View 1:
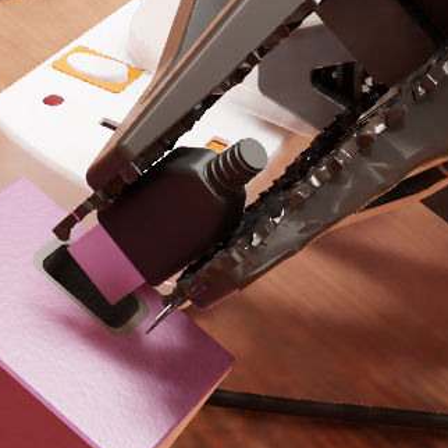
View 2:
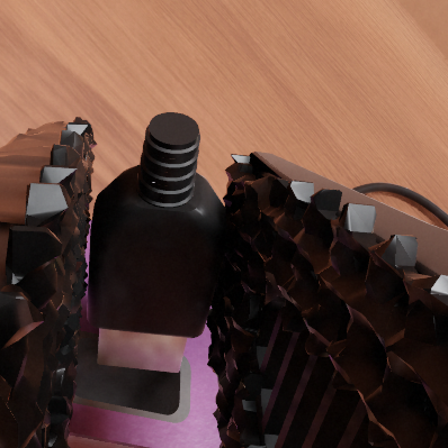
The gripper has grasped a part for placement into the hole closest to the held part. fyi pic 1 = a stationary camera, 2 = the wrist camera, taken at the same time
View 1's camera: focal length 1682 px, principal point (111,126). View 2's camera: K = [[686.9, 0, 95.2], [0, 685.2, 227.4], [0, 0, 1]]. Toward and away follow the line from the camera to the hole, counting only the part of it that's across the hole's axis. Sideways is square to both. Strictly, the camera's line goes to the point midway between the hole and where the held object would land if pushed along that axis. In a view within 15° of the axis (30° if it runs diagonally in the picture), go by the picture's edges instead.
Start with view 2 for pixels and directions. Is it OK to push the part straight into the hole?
Not yet. Tilt the part's rear end 13° right and 8° toward the bottom of the picture, pivoting on its leading end. Shift the part 0.0015 m toward the bottom of the picture. Then guide it straight in.

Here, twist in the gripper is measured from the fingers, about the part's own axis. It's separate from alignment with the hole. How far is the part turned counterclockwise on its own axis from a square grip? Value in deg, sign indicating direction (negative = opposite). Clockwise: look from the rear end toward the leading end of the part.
-2

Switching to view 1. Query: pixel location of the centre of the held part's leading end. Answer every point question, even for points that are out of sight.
(96,270)

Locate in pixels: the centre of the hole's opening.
(91,285)

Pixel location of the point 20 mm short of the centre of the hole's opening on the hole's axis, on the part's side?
(143,207)

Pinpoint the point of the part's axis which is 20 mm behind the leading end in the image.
(164,219)

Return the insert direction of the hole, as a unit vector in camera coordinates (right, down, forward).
[-0.43, 0.68, 0.59]

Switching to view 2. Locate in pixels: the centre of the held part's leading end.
(139,355)

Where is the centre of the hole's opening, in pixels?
(126,375)

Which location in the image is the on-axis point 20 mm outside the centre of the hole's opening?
(173,319)

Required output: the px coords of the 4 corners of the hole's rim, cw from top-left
(75,335), (181,358), (179,417), (67,395)

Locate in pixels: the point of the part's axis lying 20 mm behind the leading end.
(151,271)

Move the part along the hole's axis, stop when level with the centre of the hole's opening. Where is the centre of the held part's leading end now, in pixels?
(129,367)

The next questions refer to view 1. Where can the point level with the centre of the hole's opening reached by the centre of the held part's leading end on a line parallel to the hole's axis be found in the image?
(85,288)
